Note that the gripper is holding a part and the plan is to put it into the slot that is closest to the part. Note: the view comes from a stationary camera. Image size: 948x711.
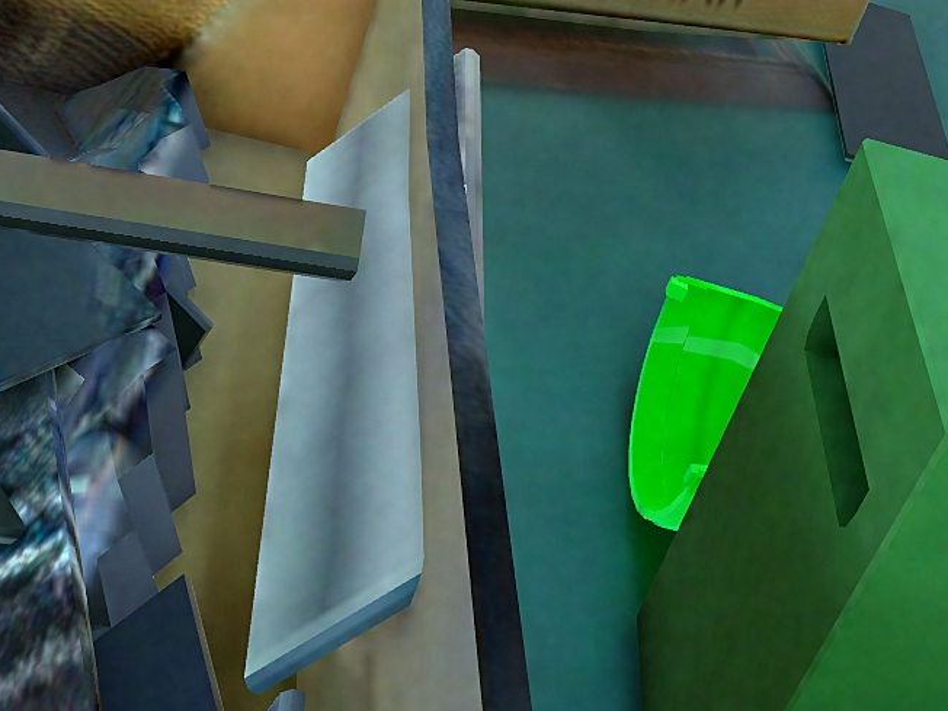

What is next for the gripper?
Swing the part's back end 4 deg up in the image and 3 deg towards the camera, pivoting on its leading end. Turn it 26 deg clockwise, as seen from its back end. Move the part 6 mm down in the image and 5 mm away from the camera. Then slide it straight in.
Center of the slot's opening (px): (833, 408)
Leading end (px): (361, 245)
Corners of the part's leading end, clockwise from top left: (366, 210), (359, 257), (354, 286), (362, 234)
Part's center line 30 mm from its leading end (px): (68, 198)
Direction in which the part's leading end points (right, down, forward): [0.96, 0.15, 0.23]
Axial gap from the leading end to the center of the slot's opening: 59 mm
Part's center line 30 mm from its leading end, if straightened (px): (70, 177)
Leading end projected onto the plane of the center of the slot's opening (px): (858, 360)
